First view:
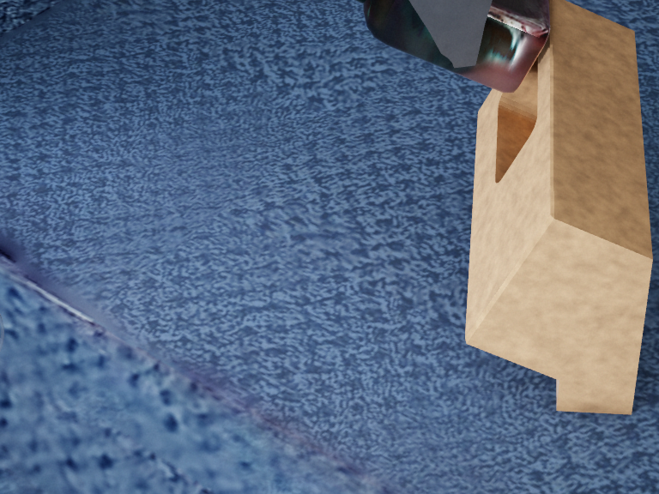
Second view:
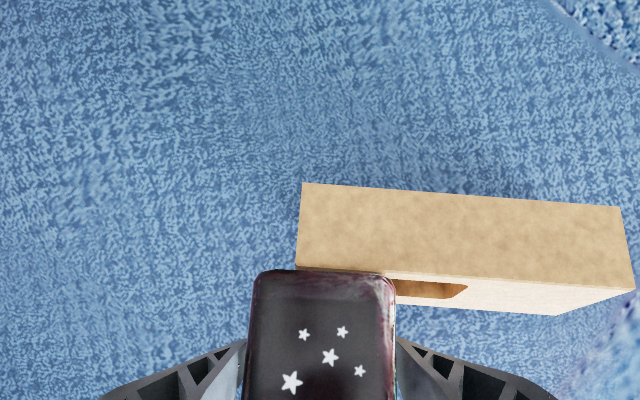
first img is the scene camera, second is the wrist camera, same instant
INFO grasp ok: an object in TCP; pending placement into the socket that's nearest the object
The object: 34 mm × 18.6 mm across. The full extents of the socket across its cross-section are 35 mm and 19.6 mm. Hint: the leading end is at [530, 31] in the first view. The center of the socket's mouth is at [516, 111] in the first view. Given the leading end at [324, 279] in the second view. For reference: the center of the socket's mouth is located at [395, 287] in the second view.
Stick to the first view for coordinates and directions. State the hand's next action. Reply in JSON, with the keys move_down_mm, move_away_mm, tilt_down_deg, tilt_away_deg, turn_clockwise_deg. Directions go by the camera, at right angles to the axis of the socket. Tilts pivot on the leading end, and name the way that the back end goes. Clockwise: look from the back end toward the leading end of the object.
{"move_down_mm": 17.4, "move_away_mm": -12.6, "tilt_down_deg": -1, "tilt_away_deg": 1, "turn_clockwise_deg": 2}

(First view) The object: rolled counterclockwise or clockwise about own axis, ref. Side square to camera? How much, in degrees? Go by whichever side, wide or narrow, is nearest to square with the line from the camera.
clockwise, 27°
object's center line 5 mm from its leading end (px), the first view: [511, 23]
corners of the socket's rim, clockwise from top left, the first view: [538, 35], [537, 124], [494, 189], [498, 98]
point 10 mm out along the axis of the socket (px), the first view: [476, 93]
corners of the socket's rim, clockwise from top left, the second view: [333, 274], [472, 284], [449, 299], [329, 290]
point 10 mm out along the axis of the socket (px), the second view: [395, 325]
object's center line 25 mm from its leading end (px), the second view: [319, 386]
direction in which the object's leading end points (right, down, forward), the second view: [0.05, -0.92, 0.38]
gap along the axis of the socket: 1.3 mm
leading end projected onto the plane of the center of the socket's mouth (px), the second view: [324, 274]
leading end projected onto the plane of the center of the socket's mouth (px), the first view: [535, 34]
